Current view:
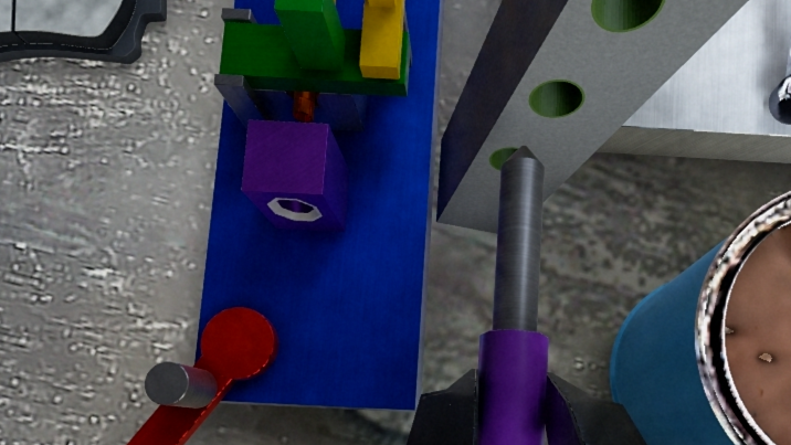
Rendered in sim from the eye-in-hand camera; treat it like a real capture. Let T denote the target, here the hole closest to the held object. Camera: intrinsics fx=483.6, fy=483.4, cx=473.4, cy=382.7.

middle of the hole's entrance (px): (556, 99)
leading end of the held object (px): (523, 147)
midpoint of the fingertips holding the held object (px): (509, 379)
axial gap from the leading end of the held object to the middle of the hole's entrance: 17 mm
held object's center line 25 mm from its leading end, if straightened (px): (520, 234)
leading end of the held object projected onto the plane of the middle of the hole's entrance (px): (526, 90)
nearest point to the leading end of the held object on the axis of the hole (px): (554, 155)

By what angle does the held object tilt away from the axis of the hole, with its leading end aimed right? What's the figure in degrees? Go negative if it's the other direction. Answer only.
0

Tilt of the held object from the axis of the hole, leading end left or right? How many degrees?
0 degrees

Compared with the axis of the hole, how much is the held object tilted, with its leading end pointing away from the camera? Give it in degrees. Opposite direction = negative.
-1

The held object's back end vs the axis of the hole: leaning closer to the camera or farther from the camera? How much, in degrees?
1 degree farther

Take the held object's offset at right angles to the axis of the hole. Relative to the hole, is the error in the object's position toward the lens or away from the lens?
Toward the lens
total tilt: 1 degree
